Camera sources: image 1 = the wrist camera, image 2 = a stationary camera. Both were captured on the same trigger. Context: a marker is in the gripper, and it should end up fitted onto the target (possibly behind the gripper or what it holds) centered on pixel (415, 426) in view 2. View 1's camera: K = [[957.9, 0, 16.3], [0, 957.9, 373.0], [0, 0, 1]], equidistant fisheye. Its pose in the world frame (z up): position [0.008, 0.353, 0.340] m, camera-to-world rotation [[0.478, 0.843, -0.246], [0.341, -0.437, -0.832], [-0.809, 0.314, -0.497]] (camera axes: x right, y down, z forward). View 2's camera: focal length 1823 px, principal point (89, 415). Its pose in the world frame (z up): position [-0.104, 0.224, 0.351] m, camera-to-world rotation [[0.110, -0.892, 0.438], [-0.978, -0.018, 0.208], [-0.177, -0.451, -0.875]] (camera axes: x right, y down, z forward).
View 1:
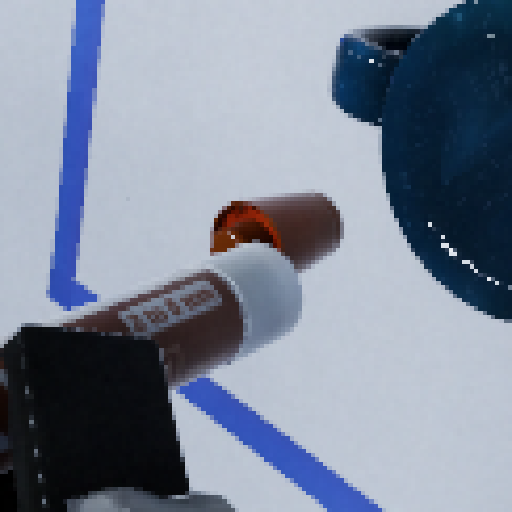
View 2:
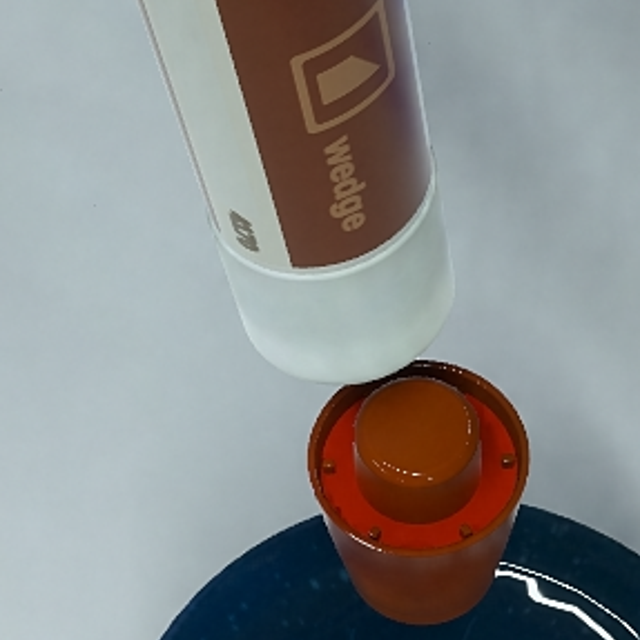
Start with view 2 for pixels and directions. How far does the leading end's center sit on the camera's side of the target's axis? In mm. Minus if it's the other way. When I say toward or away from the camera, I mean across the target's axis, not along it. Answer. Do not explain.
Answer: -11

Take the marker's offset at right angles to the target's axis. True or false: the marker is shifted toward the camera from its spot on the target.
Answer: False
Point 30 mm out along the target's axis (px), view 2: (407, 232)
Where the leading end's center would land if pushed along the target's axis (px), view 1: (274, 286)
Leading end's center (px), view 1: (262, 291)
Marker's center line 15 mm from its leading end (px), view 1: (211, 313)
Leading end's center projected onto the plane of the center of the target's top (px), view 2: (349, 315)
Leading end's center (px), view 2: (346, 295)
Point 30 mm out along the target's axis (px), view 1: (107, 298)

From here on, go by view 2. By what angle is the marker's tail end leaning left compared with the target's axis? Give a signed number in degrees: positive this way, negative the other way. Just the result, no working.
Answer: 4
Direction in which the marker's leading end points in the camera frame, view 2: [0.25, 0.49, 0.84]

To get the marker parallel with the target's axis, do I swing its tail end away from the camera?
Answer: No

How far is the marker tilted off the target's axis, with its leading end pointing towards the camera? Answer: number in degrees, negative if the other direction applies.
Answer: 3
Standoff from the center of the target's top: 3 mm

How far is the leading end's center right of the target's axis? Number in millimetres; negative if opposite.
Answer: -5
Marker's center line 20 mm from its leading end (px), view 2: (311, 152)
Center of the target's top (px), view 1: (226, 256)
